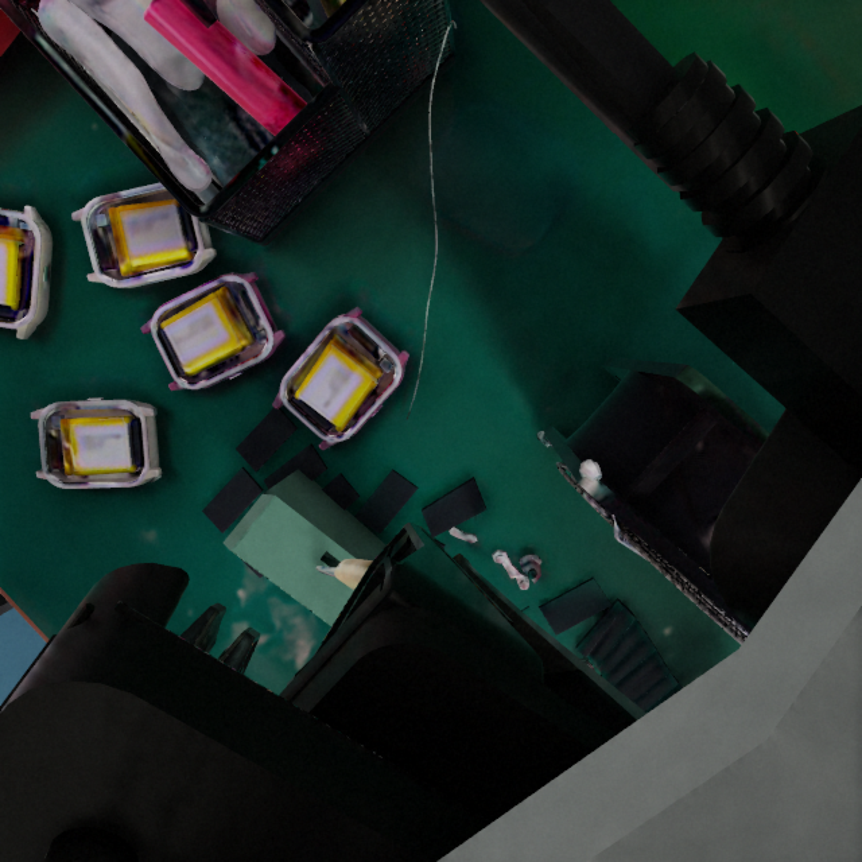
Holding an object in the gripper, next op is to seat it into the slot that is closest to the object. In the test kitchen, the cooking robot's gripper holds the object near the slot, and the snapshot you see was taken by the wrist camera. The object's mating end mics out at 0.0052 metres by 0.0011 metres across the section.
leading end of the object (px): (319, 569)
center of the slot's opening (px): (332, 562)
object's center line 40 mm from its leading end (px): (355, 576)
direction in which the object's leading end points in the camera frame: [-0.36, 0.13, 0.92]
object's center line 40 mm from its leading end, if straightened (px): (349, 586)
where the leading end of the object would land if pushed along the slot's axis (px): (319, 569)
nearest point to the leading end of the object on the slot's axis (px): (333, 562)

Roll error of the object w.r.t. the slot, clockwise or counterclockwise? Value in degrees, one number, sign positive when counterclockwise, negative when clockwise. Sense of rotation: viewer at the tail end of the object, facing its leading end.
2

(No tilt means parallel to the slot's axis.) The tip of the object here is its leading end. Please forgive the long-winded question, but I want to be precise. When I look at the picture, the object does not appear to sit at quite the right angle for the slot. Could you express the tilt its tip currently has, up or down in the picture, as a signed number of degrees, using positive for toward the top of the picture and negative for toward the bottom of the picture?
-3°

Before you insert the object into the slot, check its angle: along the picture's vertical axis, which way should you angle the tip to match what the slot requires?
Up

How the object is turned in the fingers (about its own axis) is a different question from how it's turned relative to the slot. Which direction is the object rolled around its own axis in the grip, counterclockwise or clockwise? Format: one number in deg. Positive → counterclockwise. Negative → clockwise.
-2

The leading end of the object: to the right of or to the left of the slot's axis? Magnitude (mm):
left, 4.1 mm

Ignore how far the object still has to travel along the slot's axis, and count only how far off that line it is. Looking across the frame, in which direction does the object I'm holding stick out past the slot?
To the left.

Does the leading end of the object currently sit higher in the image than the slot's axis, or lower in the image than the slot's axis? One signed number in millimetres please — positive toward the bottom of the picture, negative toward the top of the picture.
2.0

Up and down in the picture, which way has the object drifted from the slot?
Down
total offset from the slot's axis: 4.5 mm
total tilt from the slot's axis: 4°
